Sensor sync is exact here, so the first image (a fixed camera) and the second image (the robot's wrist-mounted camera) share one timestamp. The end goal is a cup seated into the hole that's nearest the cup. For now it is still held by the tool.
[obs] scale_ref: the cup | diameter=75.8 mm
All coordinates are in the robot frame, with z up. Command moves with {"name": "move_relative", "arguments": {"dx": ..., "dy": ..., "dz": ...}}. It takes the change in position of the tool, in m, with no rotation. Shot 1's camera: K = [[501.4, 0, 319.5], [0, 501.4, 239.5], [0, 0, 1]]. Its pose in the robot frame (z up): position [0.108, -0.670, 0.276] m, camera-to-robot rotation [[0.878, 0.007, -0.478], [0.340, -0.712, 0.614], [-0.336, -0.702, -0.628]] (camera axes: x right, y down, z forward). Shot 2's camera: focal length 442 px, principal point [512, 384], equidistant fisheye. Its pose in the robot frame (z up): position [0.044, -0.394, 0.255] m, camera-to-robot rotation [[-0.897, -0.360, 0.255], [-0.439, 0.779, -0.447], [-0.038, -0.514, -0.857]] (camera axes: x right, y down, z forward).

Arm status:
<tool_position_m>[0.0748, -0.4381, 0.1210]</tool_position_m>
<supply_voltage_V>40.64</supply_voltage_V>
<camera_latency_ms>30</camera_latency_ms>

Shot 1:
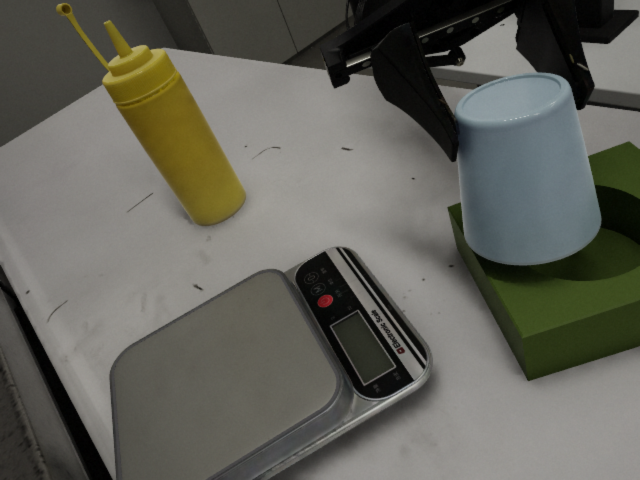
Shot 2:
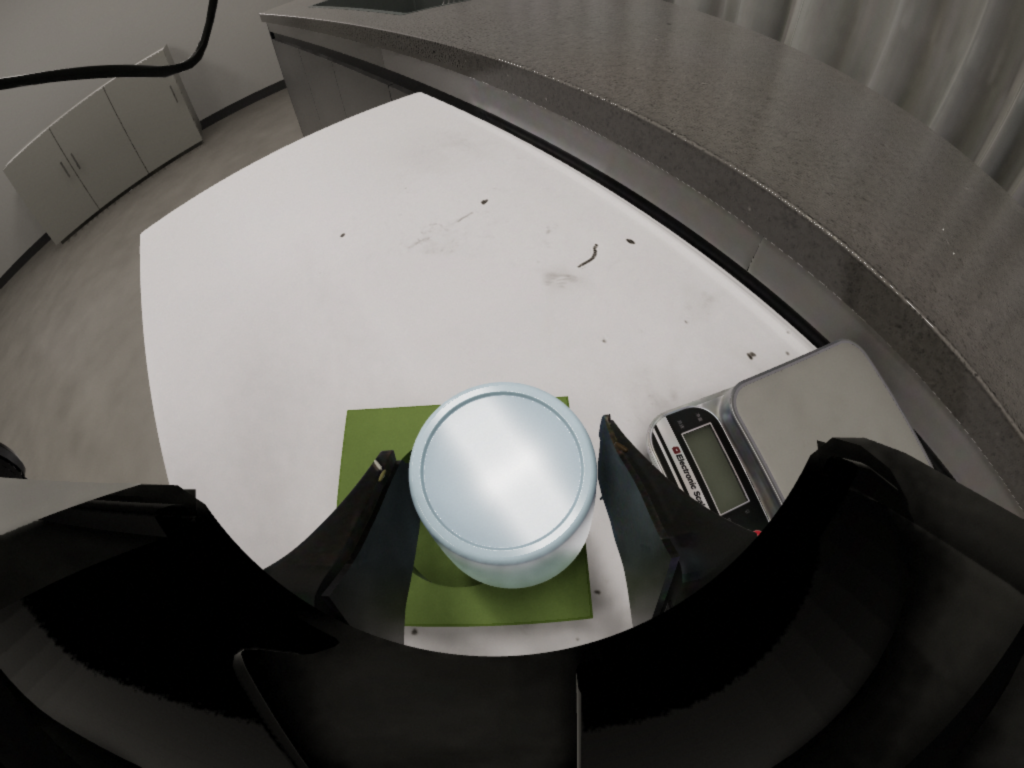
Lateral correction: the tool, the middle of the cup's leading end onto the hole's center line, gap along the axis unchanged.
{"name": "move_relative", "arguments": {"dx": 0.0259, "dy": 0.0084, "dz": 0.0000}}
